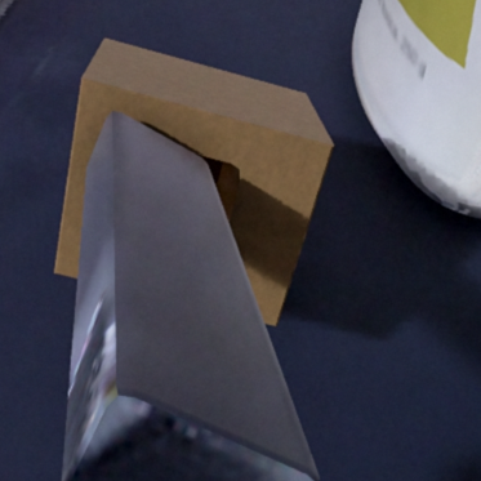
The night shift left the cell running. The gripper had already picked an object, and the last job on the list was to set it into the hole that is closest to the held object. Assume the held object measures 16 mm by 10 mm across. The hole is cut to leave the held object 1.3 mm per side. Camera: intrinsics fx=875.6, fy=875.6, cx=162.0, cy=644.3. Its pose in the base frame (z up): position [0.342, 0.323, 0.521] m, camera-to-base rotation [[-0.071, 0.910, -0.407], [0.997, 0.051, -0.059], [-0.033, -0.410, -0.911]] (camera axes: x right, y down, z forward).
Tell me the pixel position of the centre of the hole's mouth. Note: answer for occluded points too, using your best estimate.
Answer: (173, 195)
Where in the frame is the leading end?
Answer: (146, 168)
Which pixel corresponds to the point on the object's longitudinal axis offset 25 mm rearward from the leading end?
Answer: (153, 217)
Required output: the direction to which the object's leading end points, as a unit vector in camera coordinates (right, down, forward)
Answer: [-0.05, -0.65, 0.76]
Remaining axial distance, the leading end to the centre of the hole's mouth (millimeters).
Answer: Unclear from nearly end-on: about 0 to 15 mm. A look from the side would help.
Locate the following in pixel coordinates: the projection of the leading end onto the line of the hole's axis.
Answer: (173, 202)
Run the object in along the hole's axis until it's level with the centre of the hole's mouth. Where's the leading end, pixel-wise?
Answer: (147, 162)
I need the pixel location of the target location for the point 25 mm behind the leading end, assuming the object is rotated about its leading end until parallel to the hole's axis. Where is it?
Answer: (138, 218)
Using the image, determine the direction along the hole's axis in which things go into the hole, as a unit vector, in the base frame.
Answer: [-0.91, -0.05, -0.42]
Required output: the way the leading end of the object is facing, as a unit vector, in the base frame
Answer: [-0.90, -0.12, -0.42]
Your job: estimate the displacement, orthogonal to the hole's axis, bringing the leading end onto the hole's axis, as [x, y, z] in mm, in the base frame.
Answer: [1.7, 3.9, -4.1]
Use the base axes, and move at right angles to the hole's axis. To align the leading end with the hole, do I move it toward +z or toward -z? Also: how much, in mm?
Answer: 4 mm -z
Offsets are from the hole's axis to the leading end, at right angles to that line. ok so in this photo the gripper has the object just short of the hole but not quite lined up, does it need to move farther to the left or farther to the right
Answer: farther to the right
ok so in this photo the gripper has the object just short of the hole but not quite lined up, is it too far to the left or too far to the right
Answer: too far to the left
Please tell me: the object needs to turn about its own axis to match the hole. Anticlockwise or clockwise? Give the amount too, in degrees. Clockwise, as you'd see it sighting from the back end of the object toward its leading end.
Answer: 14 degrees anticlockwise
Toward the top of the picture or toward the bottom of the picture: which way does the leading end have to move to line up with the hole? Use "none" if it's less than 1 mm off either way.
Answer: Down
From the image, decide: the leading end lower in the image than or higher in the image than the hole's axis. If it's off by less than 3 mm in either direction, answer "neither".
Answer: Higher
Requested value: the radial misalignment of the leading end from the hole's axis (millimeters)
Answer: 6
